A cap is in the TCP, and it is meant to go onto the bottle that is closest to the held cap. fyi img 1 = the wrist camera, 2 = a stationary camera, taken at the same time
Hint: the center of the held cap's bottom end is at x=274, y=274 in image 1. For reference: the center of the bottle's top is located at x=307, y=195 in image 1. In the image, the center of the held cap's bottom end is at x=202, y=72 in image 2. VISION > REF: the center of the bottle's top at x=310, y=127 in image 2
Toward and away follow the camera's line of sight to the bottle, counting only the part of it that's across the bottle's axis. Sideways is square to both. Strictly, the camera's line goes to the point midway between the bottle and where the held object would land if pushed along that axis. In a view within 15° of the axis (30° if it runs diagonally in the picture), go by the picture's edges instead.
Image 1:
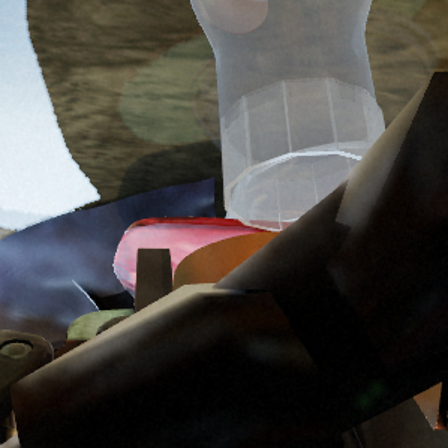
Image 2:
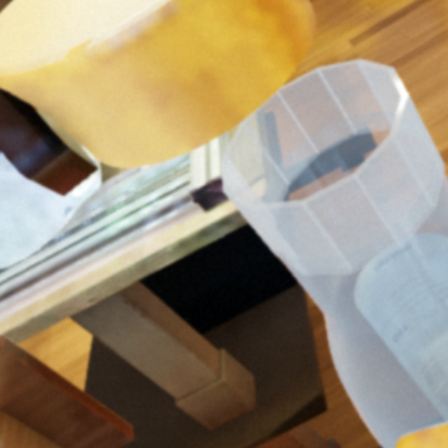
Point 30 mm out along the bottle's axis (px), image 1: x=321, y=313
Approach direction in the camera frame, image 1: [0.00, -0.87, 0.50]
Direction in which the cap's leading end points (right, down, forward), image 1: [0.01, -0.87, 0.50]
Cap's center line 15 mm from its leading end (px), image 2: x=152, y=5
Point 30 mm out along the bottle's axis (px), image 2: x=230, y=5
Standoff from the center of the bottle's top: 22.1 mm
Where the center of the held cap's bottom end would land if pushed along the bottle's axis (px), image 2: x=264, y=156
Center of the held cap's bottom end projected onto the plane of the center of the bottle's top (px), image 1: x=266, y=189
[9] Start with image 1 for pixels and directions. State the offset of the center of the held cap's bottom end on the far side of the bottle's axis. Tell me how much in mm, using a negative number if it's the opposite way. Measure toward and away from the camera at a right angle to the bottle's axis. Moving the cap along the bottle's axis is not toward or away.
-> -4.9
